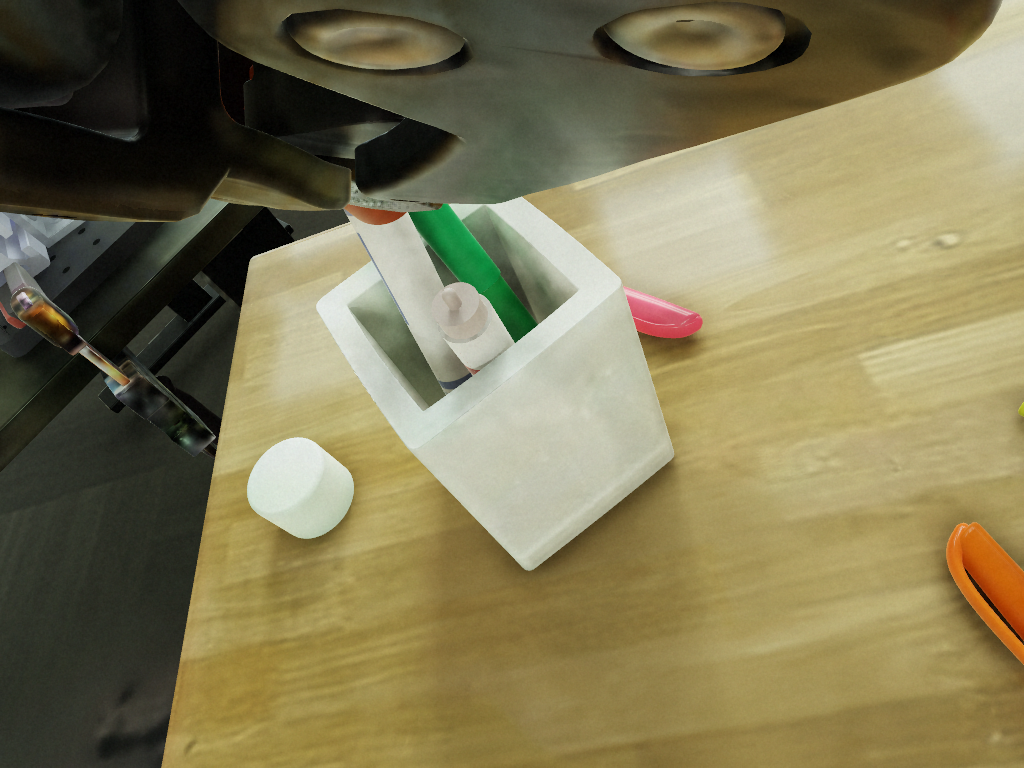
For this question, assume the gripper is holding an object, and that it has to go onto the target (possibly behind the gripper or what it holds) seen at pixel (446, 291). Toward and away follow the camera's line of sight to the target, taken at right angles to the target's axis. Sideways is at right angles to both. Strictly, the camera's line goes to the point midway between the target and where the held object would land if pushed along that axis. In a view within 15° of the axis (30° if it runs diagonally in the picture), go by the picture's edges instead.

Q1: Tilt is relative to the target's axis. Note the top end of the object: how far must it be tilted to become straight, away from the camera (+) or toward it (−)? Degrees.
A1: 24°

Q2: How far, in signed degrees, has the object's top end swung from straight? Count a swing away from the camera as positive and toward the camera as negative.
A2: -24°
